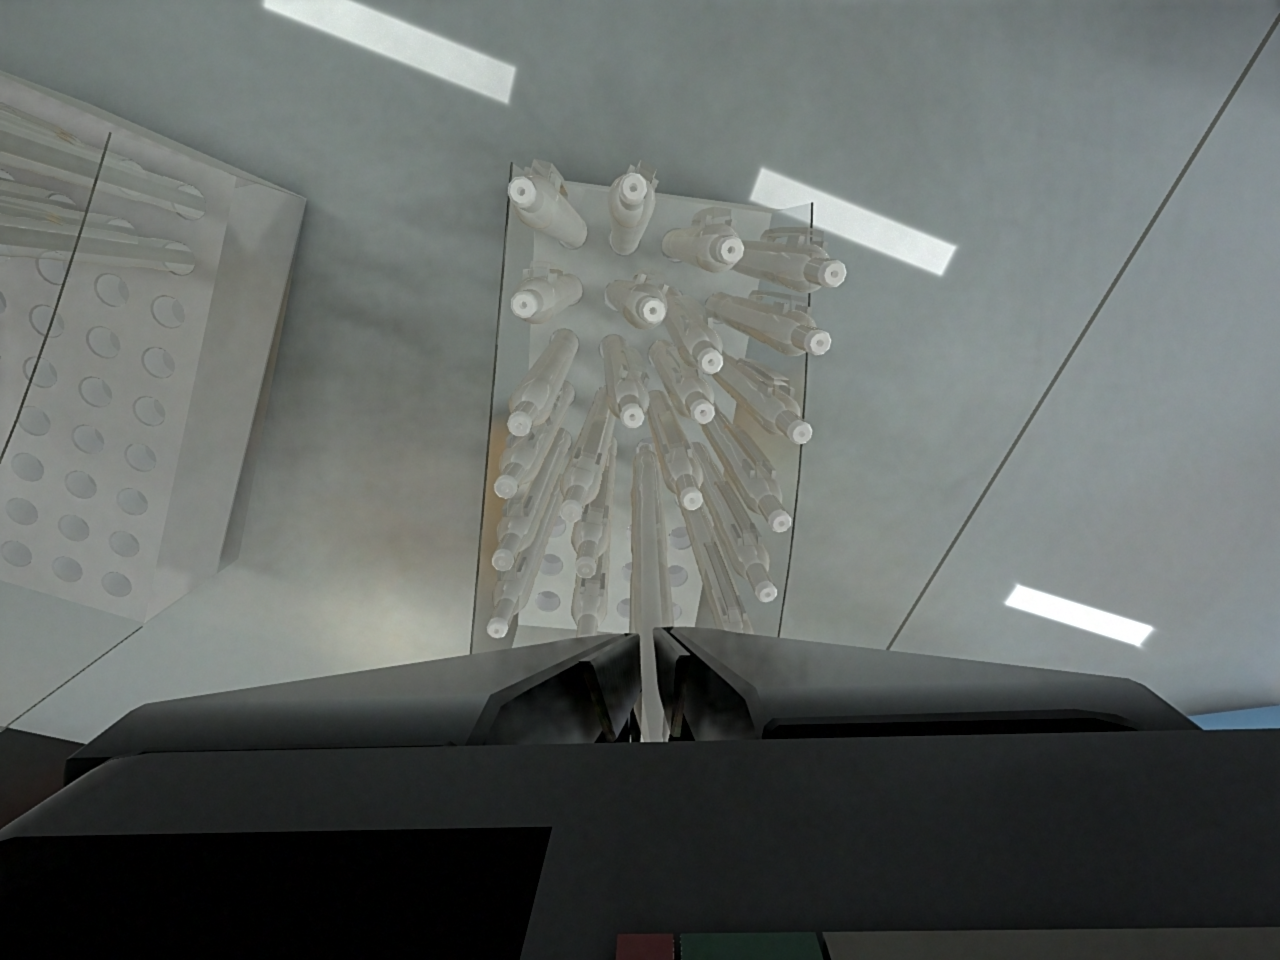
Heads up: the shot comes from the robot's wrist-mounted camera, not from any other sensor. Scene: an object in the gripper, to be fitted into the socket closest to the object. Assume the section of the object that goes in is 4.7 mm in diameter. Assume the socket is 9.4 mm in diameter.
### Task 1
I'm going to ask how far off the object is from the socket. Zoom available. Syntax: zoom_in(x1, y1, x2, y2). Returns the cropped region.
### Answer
zoom_in(620, 420, 720, 520)
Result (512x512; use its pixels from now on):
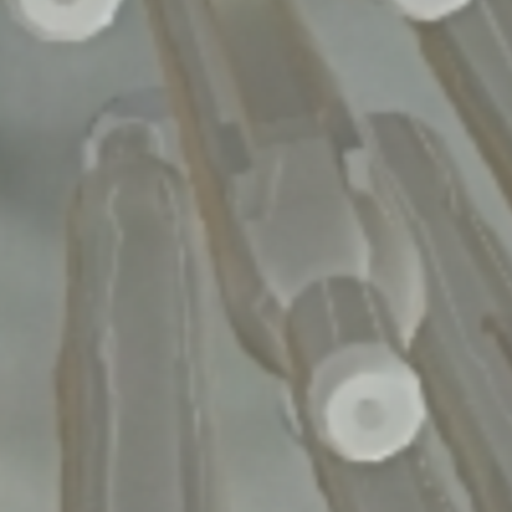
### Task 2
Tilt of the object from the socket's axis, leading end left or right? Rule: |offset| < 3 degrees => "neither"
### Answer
neither
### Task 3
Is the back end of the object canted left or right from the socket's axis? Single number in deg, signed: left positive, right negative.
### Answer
1
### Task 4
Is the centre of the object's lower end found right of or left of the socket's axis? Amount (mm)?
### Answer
left, 1 mm
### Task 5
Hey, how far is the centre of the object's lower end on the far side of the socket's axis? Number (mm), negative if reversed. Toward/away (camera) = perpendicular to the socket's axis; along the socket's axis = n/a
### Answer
-2
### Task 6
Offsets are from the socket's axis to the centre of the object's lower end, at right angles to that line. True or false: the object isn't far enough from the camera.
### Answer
True
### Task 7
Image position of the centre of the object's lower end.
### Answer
[132, 144]
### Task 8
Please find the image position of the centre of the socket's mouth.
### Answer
[152, 155]
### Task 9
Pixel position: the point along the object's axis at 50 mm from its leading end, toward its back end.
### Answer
[142, 443]
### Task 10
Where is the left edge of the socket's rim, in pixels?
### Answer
[87, 161]
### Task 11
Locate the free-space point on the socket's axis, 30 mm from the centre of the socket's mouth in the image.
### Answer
[169, 316]
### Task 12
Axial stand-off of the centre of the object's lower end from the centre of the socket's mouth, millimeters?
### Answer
2 mm
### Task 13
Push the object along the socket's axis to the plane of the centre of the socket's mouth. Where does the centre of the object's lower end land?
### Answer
[131, 133]
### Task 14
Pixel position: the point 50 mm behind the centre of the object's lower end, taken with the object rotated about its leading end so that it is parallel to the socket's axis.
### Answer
[156, 443]
